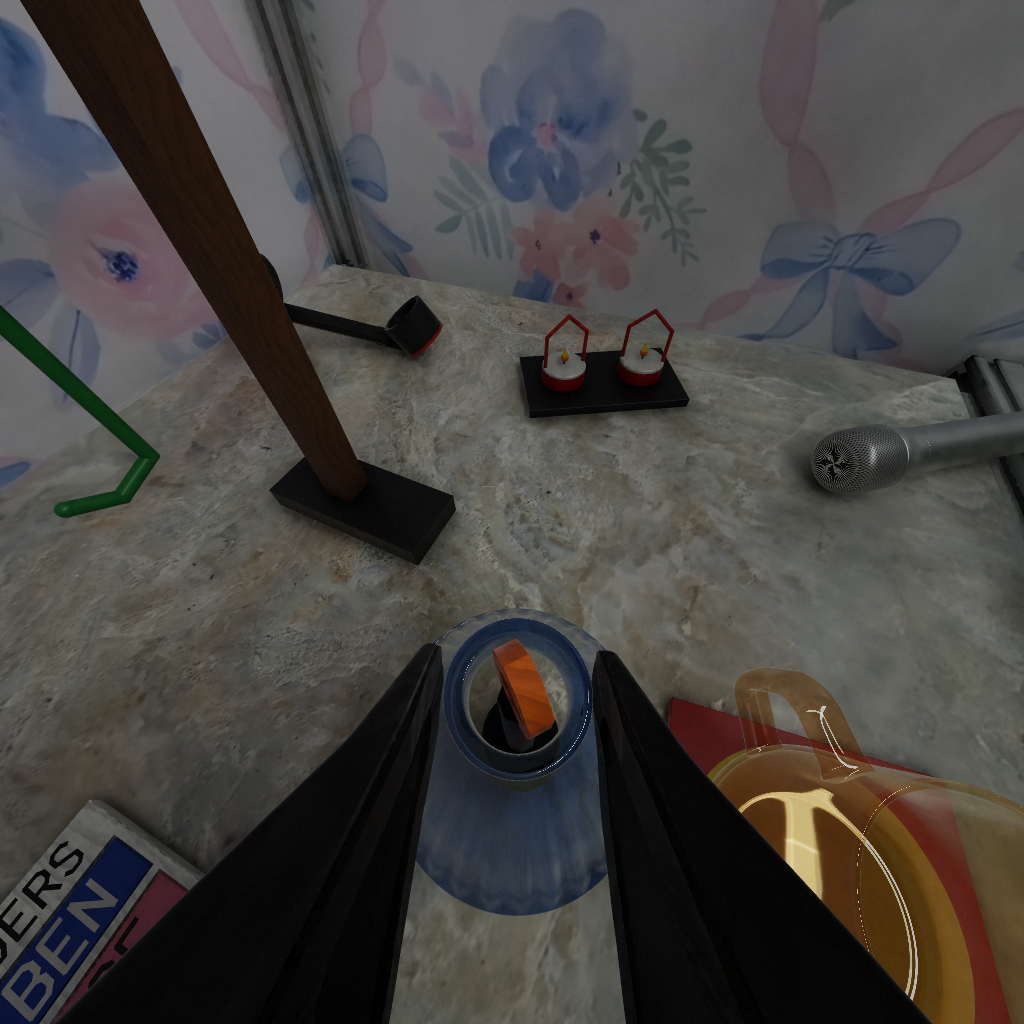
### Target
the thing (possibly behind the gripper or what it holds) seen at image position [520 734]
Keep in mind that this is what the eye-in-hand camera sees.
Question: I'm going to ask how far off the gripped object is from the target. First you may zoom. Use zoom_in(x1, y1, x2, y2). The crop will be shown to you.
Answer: zoom_in(280, 440, 800, 960)
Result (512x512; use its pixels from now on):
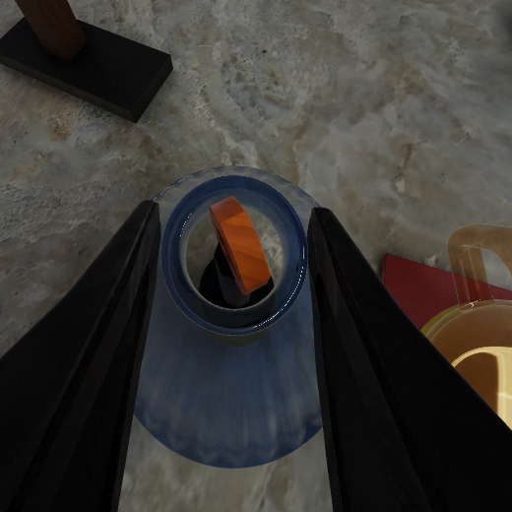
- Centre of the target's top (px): [236, 289]
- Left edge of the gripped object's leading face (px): [105, 289]
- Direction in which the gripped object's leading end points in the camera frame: [0.00, 0.57, 0.82]
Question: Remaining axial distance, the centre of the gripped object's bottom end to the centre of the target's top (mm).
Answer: Can't tell exactly from nearly end-on: probably 0 to 13 mm. A look from the side would settle it.
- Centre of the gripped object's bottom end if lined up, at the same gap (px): [236, 289]
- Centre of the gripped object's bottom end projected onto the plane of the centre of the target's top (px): [232, 289]
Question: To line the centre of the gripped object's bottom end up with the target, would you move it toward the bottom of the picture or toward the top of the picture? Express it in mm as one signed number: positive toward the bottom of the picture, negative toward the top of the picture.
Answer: 0
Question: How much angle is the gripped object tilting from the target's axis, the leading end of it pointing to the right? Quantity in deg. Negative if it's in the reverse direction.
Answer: -1
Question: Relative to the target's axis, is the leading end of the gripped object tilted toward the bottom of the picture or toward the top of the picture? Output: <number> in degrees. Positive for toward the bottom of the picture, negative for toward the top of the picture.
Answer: -1
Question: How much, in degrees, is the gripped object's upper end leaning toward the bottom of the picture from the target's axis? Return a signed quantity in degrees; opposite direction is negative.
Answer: +1
